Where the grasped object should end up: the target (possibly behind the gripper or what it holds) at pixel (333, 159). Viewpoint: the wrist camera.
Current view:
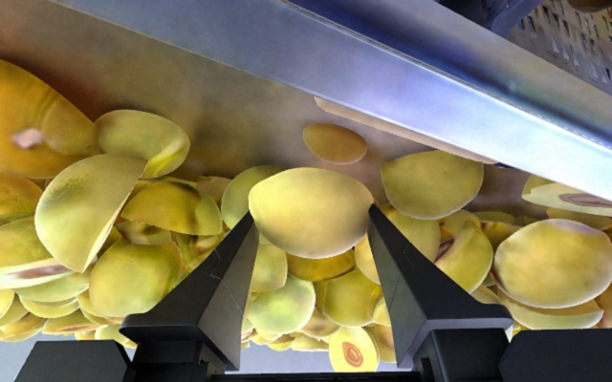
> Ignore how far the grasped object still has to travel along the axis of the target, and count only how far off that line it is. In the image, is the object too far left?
Yes
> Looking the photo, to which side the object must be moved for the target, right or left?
Right
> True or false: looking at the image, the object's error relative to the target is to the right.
False
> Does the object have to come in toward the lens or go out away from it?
in
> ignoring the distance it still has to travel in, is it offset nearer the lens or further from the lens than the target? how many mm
further from the lens, 3.4 mm
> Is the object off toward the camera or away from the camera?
away from the camera
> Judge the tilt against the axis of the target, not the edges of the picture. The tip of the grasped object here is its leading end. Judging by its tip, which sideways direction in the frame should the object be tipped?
Right
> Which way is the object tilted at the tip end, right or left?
Left
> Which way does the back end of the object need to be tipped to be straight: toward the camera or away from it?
The back end needs to be tipped away from the camera.
